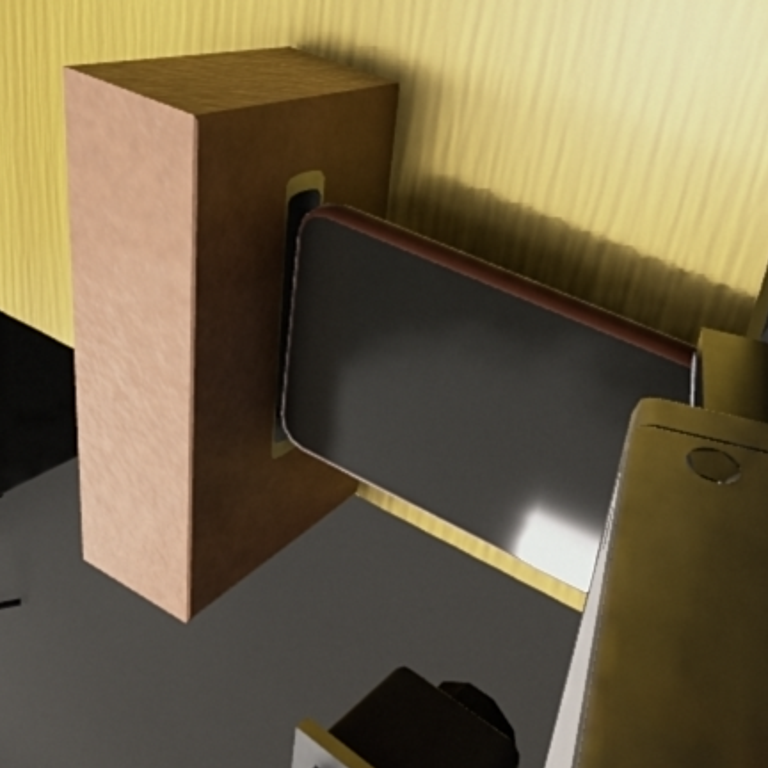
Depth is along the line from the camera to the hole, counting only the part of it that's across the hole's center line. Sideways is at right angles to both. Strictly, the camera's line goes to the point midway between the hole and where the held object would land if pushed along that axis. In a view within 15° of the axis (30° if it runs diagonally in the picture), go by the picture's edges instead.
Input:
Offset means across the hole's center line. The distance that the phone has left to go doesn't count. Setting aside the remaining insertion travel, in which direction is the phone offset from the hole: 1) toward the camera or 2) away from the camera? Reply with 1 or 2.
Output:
1

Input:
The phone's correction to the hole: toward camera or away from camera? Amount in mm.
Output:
Away from camera, 2.6 mm.

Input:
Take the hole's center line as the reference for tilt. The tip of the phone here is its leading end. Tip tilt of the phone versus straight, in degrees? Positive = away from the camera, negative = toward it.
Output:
-2°
